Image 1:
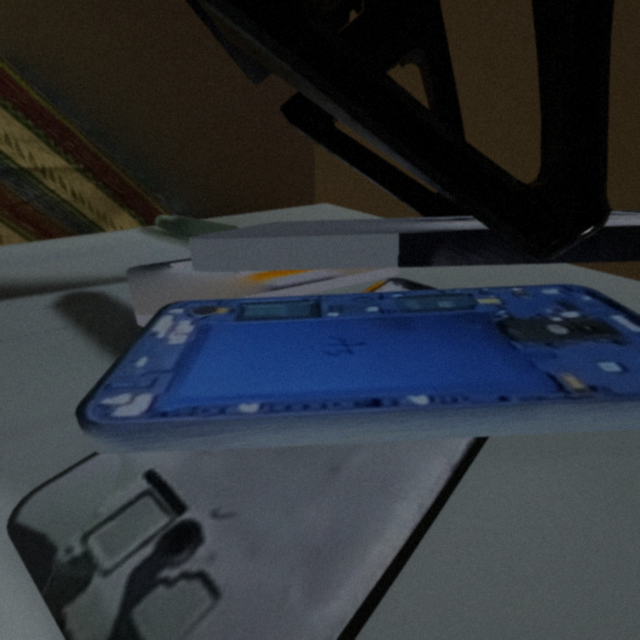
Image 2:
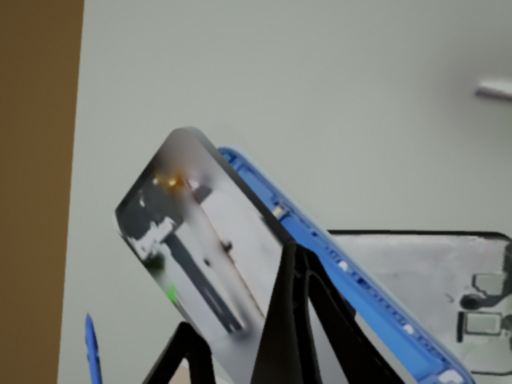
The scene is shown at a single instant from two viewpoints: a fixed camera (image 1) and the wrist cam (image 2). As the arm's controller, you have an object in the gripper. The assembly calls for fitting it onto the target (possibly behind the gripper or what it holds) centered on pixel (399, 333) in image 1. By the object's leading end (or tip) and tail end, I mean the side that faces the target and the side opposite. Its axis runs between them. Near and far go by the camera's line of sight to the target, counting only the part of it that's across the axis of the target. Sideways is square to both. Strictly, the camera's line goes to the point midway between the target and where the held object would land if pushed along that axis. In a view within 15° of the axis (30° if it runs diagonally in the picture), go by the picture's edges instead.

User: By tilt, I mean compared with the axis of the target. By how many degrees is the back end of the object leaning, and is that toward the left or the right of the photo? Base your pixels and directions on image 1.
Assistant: 4°, toward the left.
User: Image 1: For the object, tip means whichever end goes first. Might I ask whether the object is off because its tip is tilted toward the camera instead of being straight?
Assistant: Yes
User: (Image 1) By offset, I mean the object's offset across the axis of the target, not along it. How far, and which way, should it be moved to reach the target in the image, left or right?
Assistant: 20.2 mm left
